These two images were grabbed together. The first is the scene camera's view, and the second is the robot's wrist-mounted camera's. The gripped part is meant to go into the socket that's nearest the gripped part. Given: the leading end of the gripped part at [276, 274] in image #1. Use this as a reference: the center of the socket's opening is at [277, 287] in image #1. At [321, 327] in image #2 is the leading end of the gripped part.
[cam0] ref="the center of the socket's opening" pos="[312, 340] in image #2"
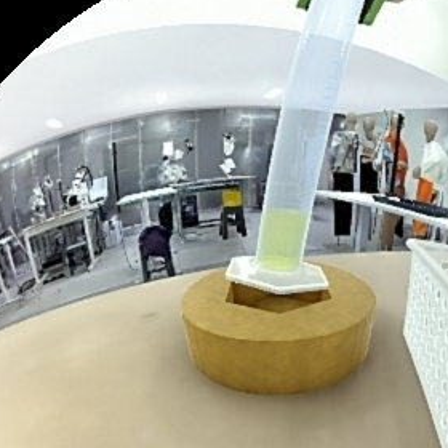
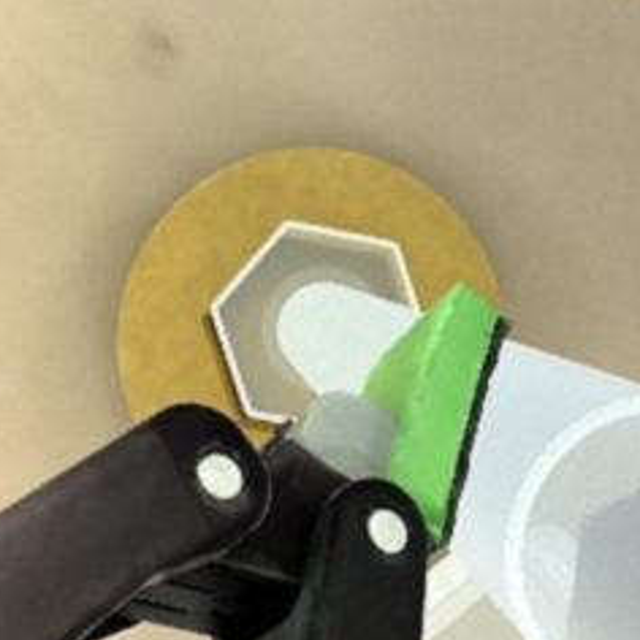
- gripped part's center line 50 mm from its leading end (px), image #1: [288, 204]
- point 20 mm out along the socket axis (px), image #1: [277, 260]
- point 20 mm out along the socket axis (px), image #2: [313, 342]
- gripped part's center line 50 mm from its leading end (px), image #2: [346, 344]
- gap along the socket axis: 8 mm
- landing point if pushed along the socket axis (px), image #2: [321, 327]
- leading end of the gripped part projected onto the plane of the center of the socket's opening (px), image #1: [276, 284]
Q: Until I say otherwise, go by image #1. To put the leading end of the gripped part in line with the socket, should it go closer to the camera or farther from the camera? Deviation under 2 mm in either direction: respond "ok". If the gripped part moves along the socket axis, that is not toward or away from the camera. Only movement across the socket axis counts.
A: closer
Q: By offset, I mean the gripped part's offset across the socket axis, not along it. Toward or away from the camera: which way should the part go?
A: Toward the camera
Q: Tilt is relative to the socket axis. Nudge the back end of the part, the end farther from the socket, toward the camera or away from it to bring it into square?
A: Toward the camera
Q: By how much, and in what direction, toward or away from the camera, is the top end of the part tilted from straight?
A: 2° away from the camera
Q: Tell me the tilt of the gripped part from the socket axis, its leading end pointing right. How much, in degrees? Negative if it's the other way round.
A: -8
